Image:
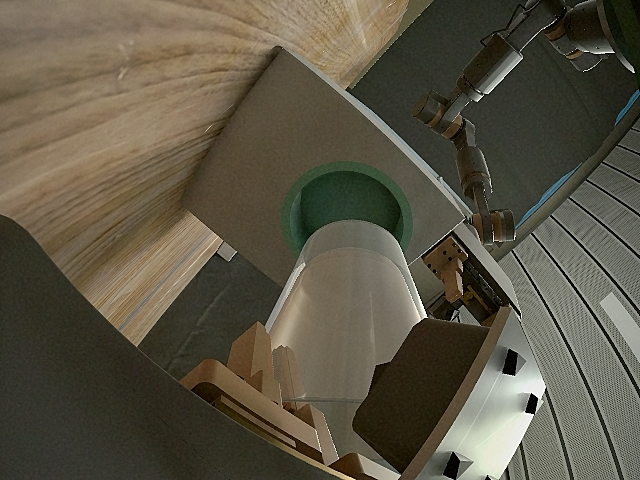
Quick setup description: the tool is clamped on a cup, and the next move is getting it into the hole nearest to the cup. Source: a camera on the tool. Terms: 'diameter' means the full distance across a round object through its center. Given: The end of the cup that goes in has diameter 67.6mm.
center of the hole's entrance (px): [345, 226]
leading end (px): [352, 258]
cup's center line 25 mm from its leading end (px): [351, 290]
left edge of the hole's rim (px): [289, 216]
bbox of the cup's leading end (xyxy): [303, 218, 401, 291]
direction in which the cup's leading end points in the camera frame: [0.10, -0.63, 0.77]
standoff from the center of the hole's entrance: 10 mm
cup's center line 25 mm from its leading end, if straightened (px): [348, 283]

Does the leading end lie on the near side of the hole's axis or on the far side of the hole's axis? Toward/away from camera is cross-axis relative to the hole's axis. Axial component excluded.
far side

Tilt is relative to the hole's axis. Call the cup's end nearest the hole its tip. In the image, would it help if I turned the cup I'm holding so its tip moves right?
Yes

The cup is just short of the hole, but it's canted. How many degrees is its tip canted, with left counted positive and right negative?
+5°

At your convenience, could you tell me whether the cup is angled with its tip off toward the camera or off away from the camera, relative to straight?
Toward
